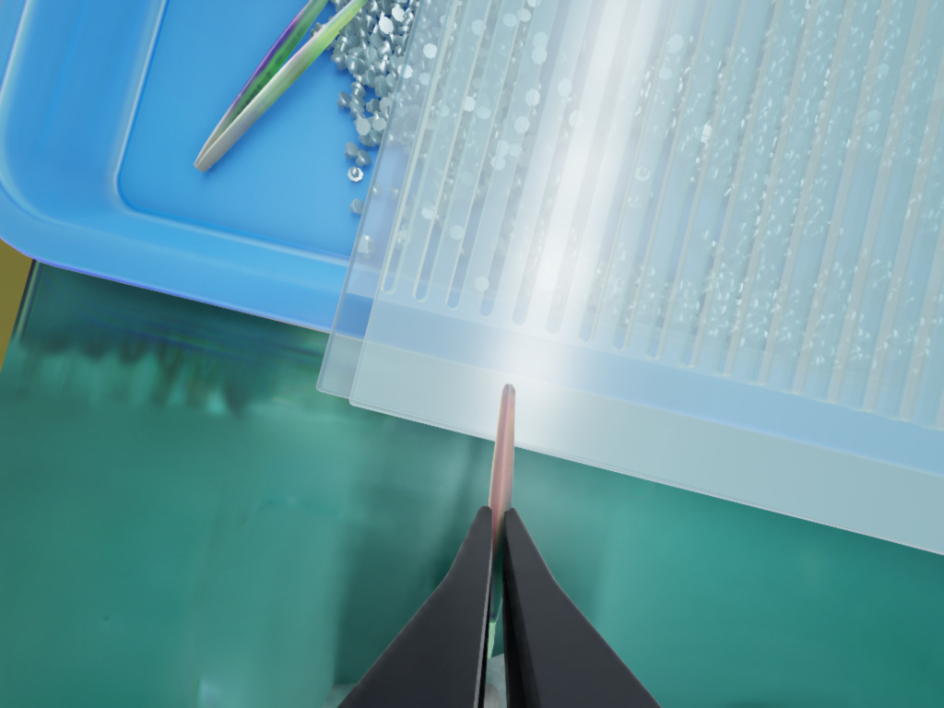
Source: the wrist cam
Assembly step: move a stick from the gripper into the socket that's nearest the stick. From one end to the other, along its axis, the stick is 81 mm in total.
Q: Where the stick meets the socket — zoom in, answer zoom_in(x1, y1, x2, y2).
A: zoom_in(400, 518, 590, 708)
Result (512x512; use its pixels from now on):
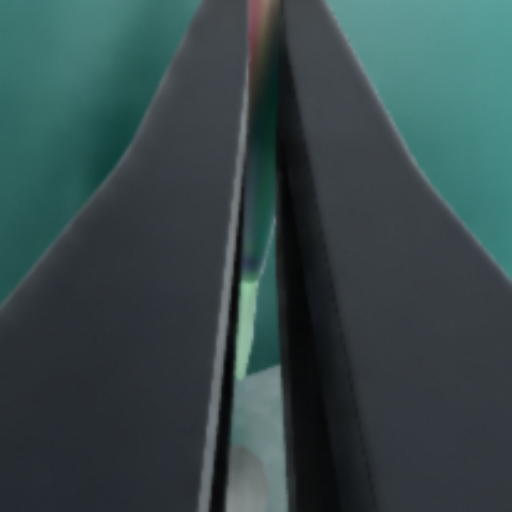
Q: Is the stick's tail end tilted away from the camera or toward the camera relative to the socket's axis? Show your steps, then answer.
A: If it were straight, the stick would be seen about 34° from end-on
It's seen about 42° from end-on
Its tail end leans 42 - 34 = 8° away from the camera, so its leading end points toward the camera
Answer: away
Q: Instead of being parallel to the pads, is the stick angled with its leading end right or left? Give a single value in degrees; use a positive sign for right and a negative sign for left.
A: -2
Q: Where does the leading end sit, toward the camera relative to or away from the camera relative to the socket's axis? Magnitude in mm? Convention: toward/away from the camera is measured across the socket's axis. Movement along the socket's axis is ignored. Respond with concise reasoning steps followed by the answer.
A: Leading end at [239, 375], socket at [233, 484]
Gap along the axis ≈ 11.6 mm
Pushed straight in, it lands at [233, 451]
Its miss has a component of 33.3 px away from the camera
Scale that way ≈ 10.52 px/mm
Offset = 33.3 / 10.52 = 3.2 mm
Answer: away, 3.2 mm
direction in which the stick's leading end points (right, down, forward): [-0.06, 0.99, 0.16]
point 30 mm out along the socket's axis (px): [250, 275]
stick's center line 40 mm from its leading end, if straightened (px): [264, 74]
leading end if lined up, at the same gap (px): [239, 408]
